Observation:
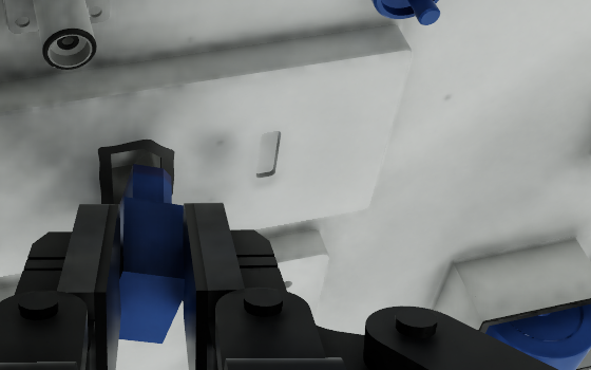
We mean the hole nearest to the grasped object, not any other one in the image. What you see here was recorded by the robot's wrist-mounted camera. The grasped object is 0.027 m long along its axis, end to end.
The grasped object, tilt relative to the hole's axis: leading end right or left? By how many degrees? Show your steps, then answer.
Leading end at (143, 194)
20 mm back along its center line: (143, 278)
If it were straight, that would be at (165, 278)
The difference has a component of 21.3 px left
At about 5.49 px/mm, that's 21.3 / 5.49 = 3.9 mm
Its back end leans asin(3.9 / 20) = 11° that way, so its leading end points right
=> right, 11°
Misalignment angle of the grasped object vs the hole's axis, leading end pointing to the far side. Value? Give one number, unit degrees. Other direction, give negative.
4
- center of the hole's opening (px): (136, 180)
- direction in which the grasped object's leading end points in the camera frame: [-0.04, -0.71, 0.70]
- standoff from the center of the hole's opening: 3.4 mm
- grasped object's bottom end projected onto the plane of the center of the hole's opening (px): (140, 181)
